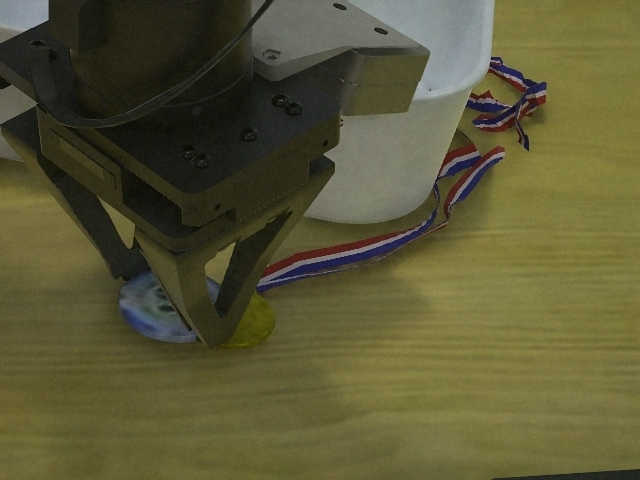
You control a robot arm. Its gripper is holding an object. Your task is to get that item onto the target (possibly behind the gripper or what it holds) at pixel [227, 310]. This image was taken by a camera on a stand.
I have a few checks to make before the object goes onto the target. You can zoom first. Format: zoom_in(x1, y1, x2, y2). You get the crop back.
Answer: zoom_in(0, 80, 340, 420)
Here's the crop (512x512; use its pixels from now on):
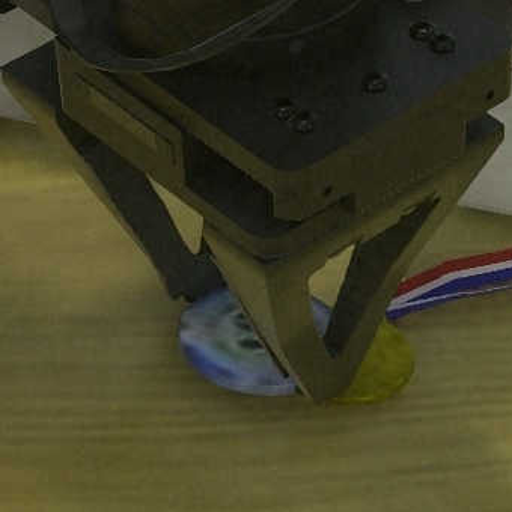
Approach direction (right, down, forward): [-0.15, 0.81, 0.56]
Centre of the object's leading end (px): (262, 343)
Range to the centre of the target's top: 63.9 cm
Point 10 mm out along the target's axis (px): (347, 313)

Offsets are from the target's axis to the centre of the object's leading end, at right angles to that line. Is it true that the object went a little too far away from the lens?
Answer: No
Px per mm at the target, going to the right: 4.2
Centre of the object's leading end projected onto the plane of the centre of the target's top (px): (262, 348)
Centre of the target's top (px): (342, 347)
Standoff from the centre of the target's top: 1.4 mm
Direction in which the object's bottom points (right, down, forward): [-0.13, 0.81, 0.57]
